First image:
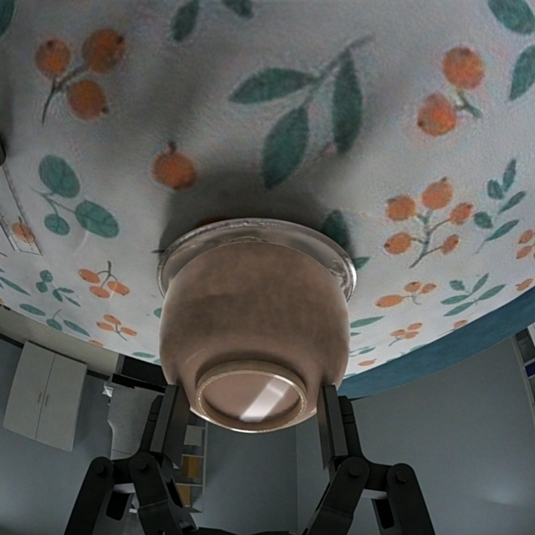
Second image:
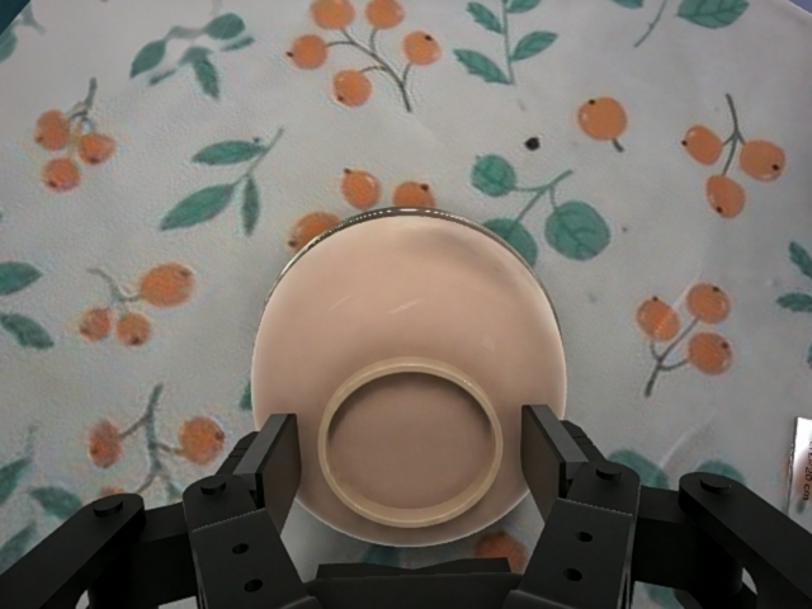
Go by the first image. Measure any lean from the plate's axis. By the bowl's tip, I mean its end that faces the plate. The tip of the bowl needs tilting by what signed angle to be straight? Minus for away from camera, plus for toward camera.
+25°

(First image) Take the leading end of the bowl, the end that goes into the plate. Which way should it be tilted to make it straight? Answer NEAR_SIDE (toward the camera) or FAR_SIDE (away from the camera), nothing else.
NEAR_SIDE

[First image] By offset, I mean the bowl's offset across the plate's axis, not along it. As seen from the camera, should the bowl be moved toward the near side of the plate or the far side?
far

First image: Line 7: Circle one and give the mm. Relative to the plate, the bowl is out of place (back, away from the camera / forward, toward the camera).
Forward, toward the camera, 6.0 mm
